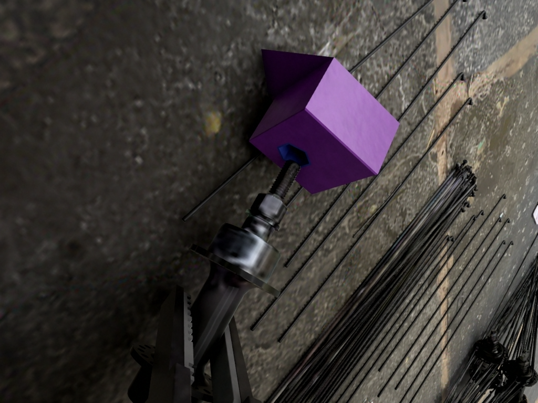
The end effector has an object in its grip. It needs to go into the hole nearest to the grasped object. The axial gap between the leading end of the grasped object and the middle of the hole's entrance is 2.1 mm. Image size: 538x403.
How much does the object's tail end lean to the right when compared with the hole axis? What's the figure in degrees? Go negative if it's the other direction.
0
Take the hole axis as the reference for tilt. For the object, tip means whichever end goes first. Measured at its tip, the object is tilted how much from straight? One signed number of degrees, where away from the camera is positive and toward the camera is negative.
-15°
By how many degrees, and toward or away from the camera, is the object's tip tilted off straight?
15 degrees, toward the camera.
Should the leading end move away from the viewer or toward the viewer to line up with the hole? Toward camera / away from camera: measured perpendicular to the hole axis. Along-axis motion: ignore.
Toward
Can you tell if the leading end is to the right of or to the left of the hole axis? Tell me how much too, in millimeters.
2 mm right
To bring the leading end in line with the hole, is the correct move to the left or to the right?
Left
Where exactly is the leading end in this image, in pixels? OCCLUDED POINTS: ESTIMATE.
(294, 163)
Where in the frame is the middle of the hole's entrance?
(293, 155)
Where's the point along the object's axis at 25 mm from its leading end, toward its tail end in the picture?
(267, 211)
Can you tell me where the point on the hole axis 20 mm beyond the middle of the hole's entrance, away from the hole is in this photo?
(274, 191)
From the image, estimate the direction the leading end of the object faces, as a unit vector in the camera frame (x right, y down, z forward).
[0.48, -0.86, 0.19]
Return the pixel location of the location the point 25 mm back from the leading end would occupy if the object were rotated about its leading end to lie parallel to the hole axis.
(269, 207)
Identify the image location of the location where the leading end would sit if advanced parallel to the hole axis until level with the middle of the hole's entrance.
(296, 159)
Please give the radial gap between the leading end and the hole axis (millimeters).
3
